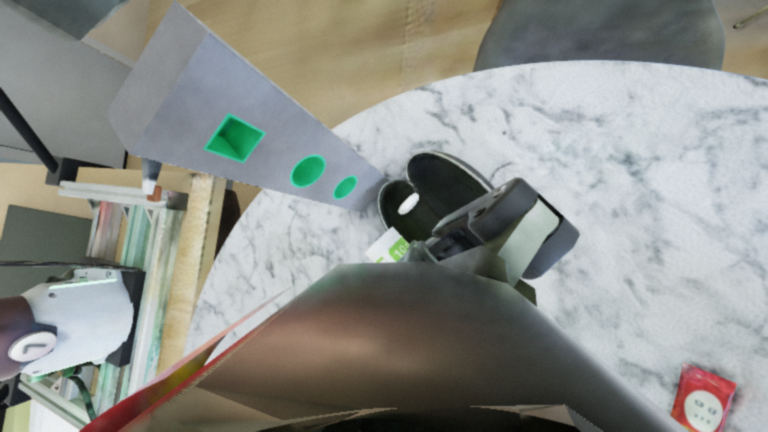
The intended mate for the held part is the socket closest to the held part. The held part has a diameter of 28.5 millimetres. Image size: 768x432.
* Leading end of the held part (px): (378, 239)
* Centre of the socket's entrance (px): (308, 171)
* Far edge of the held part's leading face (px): (378, 240)
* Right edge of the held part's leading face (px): (392, 226)
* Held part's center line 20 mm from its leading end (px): (397, 259)
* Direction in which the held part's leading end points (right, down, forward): [-0.69, -0.72, 0.08]
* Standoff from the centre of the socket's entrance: 83 mm
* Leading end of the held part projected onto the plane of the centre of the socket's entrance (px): (312, 170)

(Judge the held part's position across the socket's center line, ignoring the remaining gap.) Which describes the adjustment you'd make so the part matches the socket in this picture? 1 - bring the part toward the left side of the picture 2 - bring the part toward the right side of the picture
1

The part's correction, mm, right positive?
-3 mm

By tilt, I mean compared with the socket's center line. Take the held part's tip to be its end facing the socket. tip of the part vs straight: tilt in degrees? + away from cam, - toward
-12°

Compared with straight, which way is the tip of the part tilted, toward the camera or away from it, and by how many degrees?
Toward the camera, 12°
